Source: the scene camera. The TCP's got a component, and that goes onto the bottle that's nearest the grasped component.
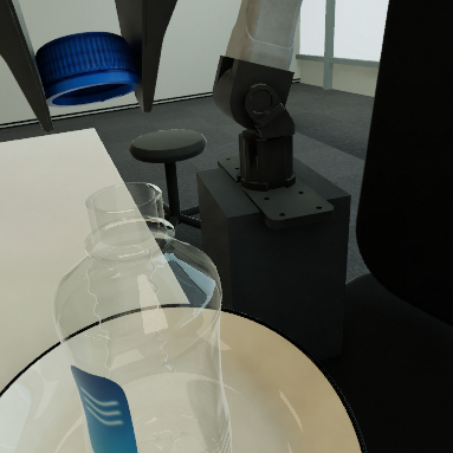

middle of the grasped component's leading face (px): (93, 95)
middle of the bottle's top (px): (123, 195)
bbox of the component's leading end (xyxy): [44, 81, 139, 107]
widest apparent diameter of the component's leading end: 97 px
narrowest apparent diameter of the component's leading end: 19 px
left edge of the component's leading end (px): (44, 104)
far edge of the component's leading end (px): (96, 103)
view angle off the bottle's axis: 66.8 deg
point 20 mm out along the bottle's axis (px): (115, 141)
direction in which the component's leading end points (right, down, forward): [0.23, 0.97, 0.02]
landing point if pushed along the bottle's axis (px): (108, 188)
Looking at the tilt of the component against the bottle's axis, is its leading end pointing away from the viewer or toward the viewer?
toward
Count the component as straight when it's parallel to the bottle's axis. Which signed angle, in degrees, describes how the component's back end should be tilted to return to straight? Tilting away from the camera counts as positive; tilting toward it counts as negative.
-20.4°
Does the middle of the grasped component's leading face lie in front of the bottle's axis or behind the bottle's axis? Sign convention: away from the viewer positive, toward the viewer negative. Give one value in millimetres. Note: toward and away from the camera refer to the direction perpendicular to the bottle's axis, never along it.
9.0
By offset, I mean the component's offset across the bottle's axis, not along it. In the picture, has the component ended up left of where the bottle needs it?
Yes
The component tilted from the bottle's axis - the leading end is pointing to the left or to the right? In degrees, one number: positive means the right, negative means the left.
4.4
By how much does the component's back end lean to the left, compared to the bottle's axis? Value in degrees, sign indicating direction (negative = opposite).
4.4
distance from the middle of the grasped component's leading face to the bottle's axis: 10.2 mm
